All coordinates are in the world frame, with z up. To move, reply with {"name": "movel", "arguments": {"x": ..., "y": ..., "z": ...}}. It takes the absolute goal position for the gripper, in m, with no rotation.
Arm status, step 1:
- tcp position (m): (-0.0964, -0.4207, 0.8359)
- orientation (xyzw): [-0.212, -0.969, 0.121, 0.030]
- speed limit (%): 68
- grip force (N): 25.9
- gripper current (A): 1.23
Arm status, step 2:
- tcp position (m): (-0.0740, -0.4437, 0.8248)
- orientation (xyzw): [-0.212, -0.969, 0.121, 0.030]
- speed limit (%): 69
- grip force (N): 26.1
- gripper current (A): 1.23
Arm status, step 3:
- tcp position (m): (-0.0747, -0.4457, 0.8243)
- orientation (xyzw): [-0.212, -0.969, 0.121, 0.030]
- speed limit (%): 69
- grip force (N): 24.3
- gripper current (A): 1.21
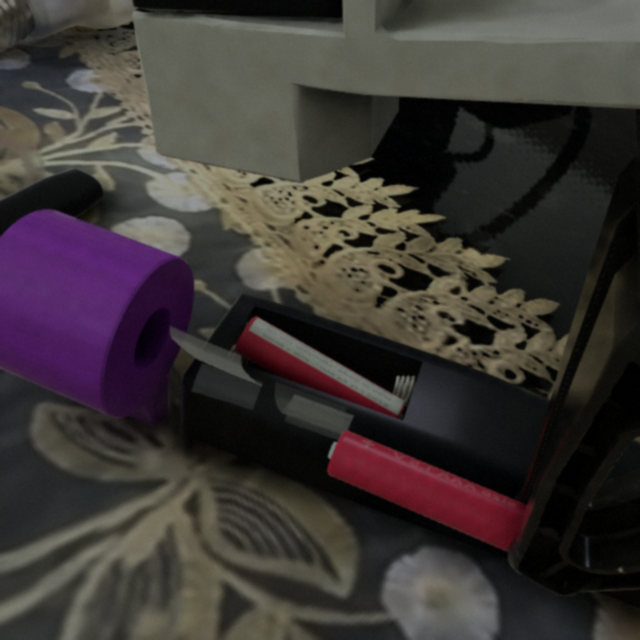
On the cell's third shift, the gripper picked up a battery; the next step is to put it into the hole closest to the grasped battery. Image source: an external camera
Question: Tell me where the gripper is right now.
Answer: (-0.0747, -0.4457, 0.8243)
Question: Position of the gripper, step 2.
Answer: (-0.0740, -0.4437, 0.8248)
